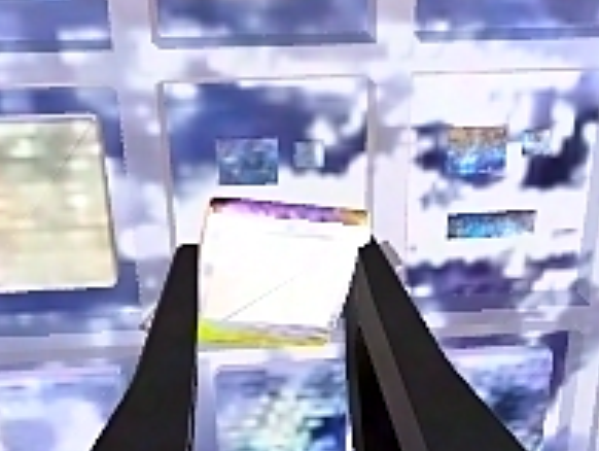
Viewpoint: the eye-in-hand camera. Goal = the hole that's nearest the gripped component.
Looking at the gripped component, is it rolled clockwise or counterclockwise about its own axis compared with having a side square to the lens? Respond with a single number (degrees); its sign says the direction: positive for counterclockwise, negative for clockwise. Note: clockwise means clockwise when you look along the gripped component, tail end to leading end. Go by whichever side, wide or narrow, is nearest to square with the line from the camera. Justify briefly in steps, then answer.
Across its leading end, its midline runs from (195, 259) to (346, 271)
Square to the camera, that would run from (194, 272) to (348, 259)
So it's rolled about 14° clockwise
Final answer: -14
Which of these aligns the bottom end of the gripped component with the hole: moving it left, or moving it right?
right
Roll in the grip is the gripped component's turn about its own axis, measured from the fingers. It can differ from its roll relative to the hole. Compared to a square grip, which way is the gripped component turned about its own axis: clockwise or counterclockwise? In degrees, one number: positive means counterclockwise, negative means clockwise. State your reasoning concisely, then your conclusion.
Across its leading end, its midline runs from (195, 259) to (346, 271)
Square in the fingers, that would run from (194, 265) to (347, 265)
So it's rolled about 7° clockwise
Final answer: -7
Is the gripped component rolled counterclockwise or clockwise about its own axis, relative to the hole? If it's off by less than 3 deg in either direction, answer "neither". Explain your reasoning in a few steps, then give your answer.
Across its leading end, its midline runs from (195, 259) to (346, 271)
Matched to the hole, that would run from (194, 270) to (348, 261)
So it's rolled about 11° clockwise
Final answer: clockwise
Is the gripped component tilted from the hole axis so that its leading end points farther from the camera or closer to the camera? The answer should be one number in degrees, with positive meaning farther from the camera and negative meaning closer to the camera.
-22
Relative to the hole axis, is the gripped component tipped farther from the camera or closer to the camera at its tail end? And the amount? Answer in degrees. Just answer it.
farther, 22 deg
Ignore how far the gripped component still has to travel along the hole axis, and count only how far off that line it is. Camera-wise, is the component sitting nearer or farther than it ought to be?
farther
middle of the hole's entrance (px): (271, 209)
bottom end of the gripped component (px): (272, 265)
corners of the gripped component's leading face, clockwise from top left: (208, 191), (370, 206), (324, 327), (183, 318)
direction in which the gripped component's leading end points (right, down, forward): [-0.11, -0.74, 0.67]
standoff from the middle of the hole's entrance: 8.6 mm
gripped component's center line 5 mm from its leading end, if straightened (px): (273, 279)
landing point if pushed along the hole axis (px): (270, 243)
